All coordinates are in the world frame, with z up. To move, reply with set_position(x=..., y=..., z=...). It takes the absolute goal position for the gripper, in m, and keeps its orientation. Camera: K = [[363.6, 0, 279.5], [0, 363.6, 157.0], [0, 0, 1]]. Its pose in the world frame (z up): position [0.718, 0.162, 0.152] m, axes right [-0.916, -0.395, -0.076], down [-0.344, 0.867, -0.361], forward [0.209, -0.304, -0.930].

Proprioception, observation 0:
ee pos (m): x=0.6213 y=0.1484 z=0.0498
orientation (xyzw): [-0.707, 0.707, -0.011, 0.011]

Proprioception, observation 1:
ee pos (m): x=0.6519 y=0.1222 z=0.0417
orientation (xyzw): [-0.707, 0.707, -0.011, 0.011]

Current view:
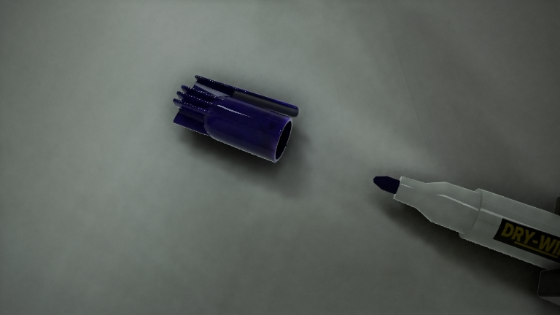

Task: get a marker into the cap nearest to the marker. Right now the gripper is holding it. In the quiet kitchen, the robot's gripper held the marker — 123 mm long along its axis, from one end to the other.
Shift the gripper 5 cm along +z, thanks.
set_position(x=0.6519, y=0.1222, z=0.0917)
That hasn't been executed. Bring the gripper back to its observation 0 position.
set_position(x=0.6213, y=0.1484, z=0.0498)
